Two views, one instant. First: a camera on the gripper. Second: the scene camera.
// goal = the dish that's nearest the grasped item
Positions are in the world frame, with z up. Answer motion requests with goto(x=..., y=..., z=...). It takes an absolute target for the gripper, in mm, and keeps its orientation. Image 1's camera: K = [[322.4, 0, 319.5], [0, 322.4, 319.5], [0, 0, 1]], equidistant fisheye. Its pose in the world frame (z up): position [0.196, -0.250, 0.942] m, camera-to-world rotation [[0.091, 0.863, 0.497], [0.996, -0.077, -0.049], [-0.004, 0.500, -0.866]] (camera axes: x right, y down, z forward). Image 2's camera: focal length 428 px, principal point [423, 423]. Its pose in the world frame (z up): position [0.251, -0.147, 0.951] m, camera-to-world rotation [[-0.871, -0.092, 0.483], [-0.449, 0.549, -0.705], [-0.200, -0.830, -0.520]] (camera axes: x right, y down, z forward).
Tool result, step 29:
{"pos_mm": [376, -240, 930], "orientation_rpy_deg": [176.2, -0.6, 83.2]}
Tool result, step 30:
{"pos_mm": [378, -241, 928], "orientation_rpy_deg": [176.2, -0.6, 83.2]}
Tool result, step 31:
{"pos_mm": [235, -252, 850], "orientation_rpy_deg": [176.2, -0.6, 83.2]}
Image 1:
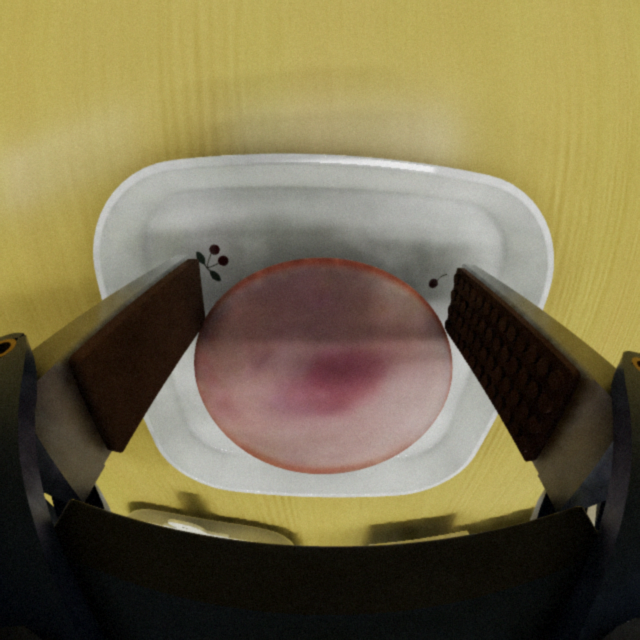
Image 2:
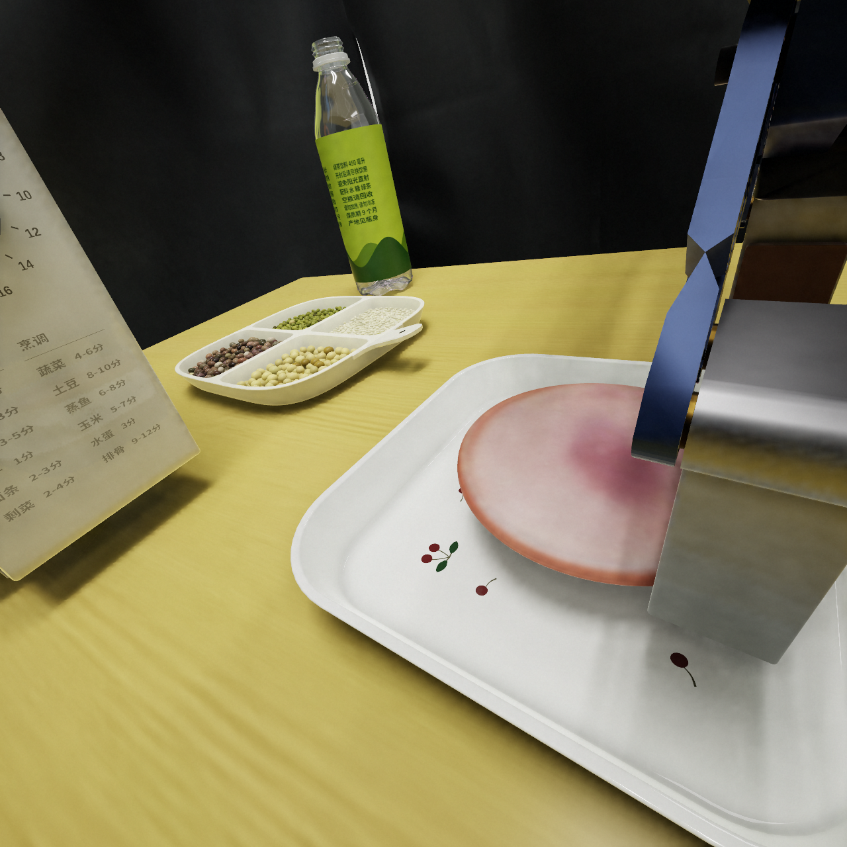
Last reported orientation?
[176.2, -0.6, 83.2]
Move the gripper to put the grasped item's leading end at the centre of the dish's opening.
goto(x=241, y=-253, z=847)
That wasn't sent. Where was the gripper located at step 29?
[376, -240, 930]
